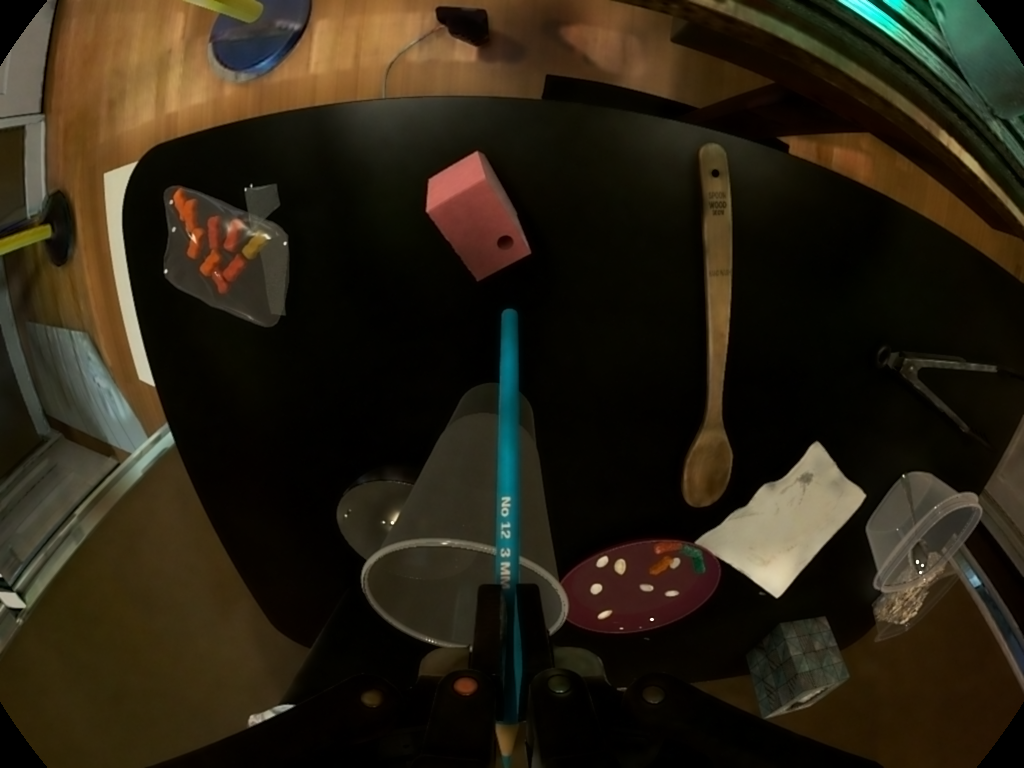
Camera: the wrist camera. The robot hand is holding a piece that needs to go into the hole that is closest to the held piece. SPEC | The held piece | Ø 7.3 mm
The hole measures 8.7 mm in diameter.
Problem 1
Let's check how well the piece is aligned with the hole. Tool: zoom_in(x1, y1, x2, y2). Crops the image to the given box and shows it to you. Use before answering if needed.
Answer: zoom_in(410, 170, 600, 360)
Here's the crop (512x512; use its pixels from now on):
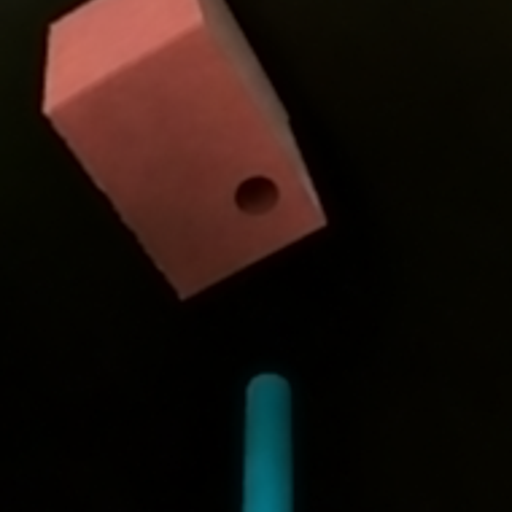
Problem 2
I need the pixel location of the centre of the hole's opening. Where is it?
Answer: [257, 195]
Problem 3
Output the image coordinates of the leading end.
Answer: [269, 387]
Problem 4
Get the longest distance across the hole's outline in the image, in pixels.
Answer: 46 px
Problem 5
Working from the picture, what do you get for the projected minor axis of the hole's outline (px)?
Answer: 39 px
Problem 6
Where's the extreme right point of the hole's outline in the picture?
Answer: [279, 190]
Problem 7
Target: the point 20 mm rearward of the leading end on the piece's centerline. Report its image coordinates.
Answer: [268, 475]
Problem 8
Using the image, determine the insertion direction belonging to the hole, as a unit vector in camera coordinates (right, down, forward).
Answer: [-0.15, -0.72, 0.68]
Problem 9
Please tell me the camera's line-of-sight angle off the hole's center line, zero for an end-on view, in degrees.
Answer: 28°
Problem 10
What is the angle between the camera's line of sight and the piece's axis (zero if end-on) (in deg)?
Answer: 44°
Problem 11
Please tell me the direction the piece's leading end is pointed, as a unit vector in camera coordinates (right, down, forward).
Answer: [0.00, -0.80, 0.60]
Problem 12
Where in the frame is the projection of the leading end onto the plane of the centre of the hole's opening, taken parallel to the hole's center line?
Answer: [239, 262]
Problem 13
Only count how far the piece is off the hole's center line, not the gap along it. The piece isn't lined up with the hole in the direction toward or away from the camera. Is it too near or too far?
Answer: Too far
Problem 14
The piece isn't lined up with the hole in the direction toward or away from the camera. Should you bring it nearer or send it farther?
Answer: Nearer
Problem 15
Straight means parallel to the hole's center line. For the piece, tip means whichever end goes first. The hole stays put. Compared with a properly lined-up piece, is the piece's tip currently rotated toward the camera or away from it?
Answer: The tip is rotated 5° toward the camera.
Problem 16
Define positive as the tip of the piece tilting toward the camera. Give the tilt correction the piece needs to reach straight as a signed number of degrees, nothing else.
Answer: -5
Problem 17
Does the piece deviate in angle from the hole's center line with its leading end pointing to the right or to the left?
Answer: right
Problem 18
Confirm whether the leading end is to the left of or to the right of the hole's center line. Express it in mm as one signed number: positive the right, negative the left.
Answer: -6.6
